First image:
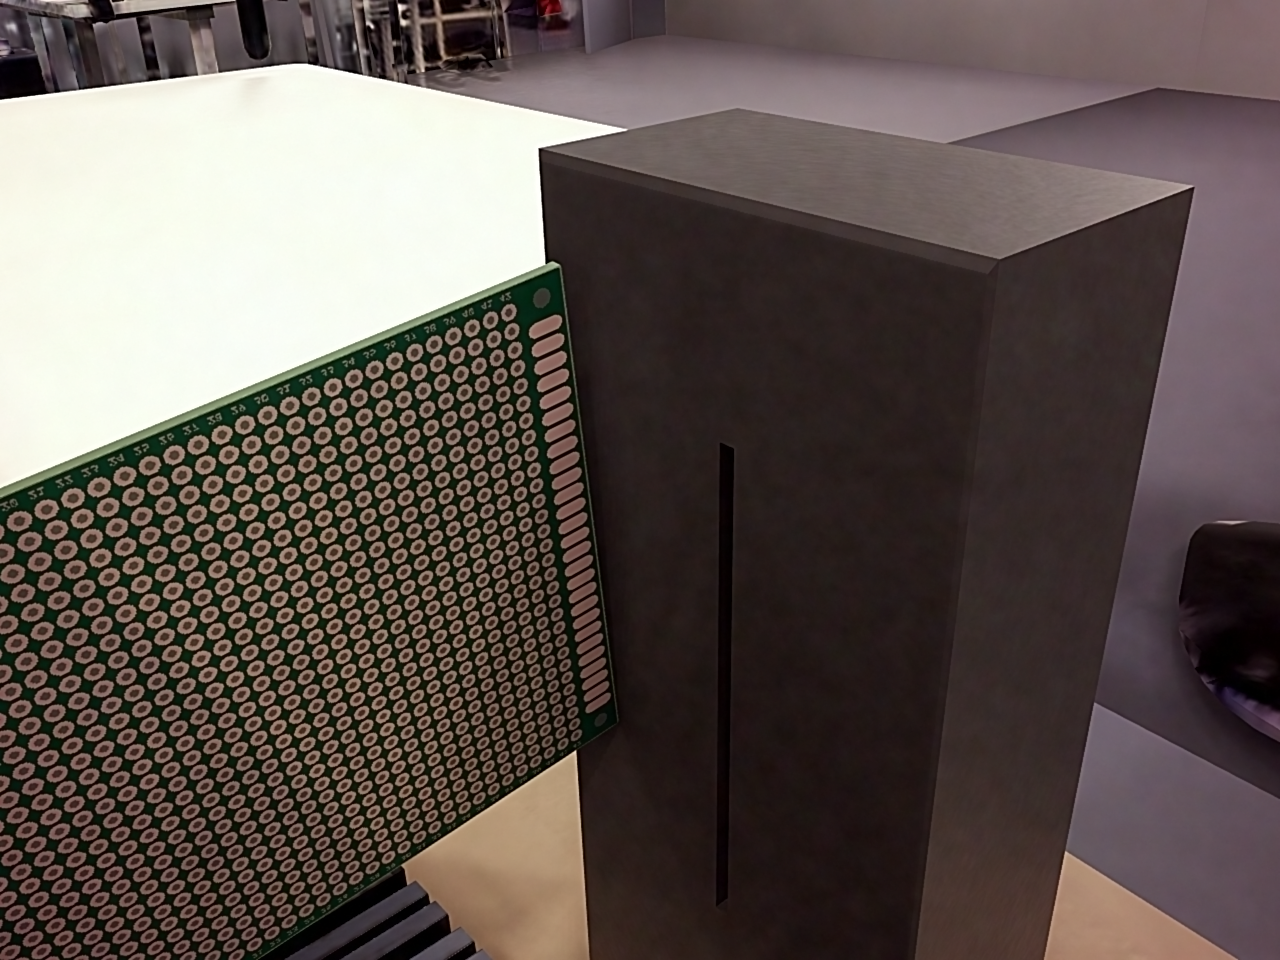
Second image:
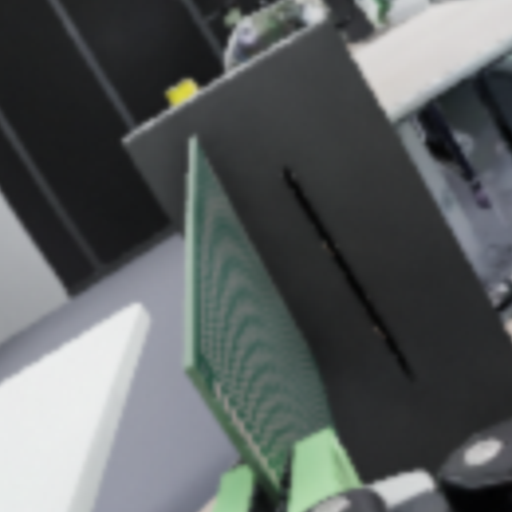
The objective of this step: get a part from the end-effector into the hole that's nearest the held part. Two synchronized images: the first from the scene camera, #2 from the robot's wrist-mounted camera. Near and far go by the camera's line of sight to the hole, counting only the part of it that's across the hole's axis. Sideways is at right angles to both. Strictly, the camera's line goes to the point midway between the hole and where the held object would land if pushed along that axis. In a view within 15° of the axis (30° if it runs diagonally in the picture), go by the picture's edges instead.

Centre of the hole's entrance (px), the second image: [351, 280]
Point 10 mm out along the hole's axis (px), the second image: [357, 289]
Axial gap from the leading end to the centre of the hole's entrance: 6.3 mm
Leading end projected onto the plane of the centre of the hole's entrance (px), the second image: [255, 252]
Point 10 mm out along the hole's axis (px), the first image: [671, 737]
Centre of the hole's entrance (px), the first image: [723, 705]
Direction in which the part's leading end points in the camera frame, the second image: [-0.15, -0.27, 0.95]
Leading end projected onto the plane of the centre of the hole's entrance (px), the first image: [625, 509]
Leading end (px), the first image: [591, 524]
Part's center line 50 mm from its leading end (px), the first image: [257, 707]
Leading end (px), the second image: [256, 257]
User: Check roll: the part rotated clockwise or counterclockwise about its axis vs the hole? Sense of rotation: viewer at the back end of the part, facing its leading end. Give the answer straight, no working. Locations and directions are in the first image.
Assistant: Clockwise
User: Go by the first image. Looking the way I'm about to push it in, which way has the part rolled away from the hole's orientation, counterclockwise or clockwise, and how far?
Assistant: Clockwise, 5°.
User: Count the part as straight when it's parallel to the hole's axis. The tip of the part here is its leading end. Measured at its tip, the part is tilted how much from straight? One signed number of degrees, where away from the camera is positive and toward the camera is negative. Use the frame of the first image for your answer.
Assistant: -8°
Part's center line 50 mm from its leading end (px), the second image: [272, 341]
